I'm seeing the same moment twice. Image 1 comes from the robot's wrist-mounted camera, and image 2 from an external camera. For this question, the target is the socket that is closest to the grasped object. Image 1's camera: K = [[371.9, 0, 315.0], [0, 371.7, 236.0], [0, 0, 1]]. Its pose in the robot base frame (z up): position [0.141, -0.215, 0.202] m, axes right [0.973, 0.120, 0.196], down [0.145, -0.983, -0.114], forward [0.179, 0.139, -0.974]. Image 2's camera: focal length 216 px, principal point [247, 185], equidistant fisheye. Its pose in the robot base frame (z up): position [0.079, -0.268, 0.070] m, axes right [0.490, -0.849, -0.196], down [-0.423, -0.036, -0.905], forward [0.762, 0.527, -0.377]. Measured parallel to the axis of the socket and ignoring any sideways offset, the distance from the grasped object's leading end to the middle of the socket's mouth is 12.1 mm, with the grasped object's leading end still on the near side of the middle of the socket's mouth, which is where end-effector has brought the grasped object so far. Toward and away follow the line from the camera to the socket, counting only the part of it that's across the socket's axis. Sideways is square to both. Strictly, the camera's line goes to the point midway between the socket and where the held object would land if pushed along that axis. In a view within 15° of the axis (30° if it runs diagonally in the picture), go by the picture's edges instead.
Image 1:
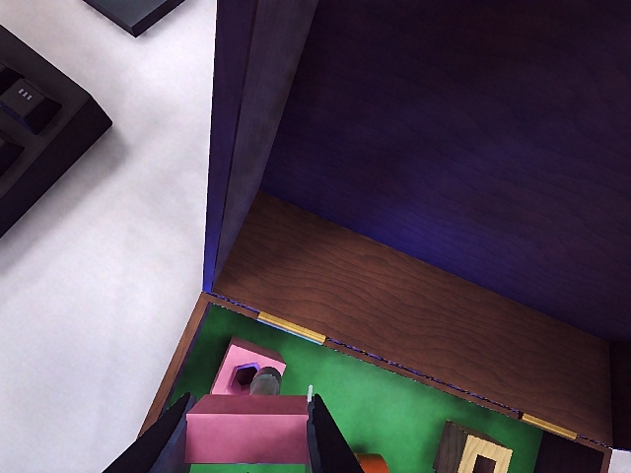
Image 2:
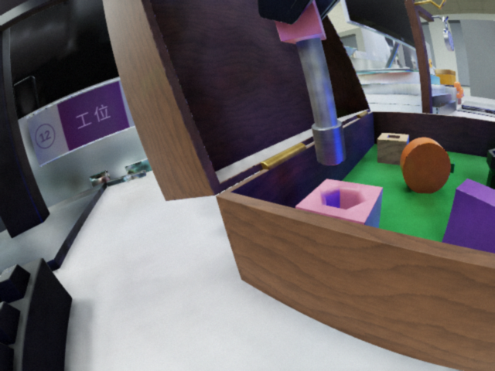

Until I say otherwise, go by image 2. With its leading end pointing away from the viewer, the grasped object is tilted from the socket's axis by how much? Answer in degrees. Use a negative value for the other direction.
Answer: 9
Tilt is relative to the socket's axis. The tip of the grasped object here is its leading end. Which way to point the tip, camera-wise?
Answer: Toward the camera.
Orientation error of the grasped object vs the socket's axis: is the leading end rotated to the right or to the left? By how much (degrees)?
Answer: right, 3°
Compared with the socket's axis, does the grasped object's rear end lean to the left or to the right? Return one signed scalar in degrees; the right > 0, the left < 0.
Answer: -3
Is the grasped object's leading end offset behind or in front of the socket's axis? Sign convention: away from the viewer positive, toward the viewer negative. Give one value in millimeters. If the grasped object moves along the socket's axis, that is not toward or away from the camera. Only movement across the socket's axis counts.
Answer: 7.9
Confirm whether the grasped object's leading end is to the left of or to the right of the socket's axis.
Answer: left
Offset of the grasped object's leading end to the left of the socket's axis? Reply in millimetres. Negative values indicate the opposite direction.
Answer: 3.6
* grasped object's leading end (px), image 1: [268, 380]
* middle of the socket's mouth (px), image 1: [247, 383]
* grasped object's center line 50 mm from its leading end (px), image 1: [252, 422]
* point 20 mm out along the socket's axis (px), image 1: [248, 397]
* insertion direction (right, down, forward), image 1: [-0.20, 0.11, 0.97]
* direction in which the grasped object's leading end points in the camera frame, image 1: [-0.04, 0.16, 0.99]
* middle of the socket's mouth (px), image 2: [342, 196]
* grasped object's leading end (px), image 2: [331, 158]
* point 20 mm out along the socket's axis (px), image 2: [340, 143]
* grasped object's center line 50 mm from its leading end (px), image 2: [303, 23]
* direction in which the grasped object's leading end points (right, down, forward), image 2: [0.29, 0.83, 0.48]
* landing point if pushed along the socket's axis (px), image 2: [333, 187]
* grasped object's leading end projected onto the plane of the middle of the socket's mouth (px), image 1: [266, 373]
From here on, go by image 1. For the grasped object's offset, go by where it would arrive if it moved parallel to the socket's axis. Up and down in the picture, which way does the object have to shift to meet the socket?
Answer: Down
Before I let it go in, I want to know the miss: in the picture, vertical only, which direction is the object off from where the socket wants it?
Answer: Up
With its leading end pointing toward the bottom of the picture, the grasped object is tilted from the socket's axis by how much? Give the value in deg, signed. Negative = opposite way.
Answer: 2
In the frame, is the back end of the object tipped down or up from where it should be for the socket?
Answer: up
